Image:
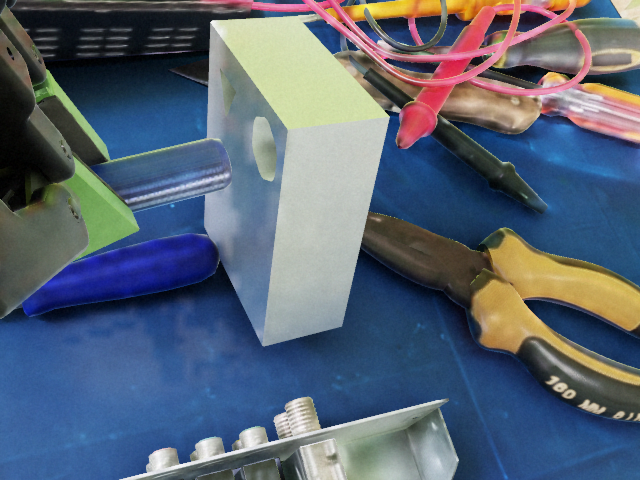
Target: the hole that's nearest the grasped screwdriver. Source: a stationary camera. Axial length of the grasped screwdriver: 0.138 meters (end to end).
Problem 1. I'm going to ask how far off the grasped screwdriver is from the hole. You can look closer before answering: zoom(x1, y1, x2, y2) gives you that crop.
zoom(110, 20, 340, 250)
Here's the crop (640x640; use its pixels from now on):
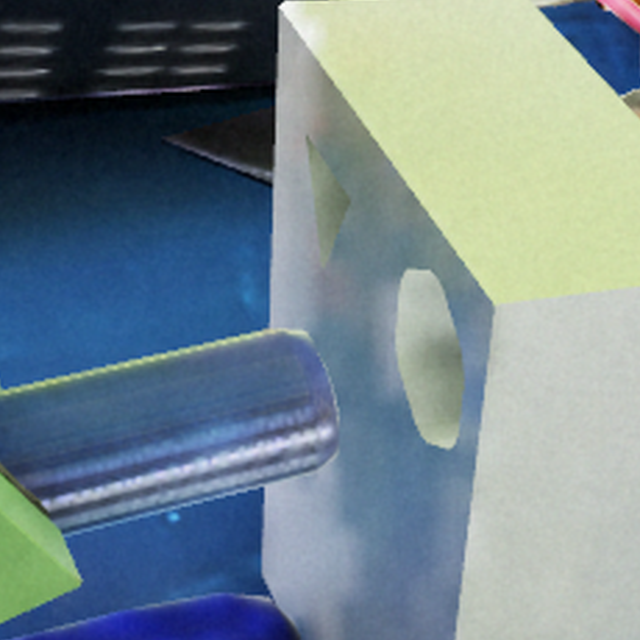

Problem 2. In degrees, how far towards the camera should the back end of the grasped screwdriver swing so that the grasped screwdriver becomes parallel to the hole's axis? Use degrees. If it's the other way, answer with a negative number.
6

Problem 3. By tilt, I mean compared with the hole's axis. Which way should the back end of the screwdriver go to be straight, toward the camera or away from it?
Toward the camera, by 6°.

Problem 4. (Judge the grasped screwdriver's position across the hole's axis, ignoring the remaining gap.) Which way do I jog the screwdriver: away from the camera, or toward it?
toward

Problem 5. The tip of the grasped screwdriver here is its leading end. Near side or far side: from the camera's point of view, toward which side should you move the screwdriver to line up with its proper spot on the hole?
Near side

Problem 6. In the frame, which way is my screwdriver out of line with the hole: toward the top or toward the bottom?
bottom

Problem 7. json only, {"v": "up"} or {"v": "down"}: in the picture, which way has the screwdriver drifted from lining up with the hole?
{"v": "down"}

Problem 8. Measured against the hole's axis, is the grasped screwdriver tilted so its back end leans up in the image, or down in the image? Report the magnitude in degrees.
6° down

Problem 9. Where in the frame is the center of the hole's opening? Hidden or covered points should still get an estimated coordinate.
[428, 358]

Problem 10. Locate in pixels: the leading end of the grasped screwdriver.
[326, 392]

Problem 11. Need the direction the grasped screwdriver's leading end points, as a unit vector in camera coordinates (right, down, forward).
[0.92, -0.27, 0.29]

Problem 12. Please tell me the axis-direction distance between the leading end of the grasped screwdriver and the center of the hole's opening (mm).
9.9

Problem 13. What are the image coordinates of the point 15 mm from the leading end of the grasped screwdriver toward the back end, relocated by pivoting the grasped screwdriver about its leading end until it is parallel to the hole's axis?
[184, 412]

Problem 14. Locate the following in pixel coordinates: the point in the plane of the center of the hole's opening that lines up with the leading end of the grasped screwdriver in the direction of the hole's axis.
[415, 380]
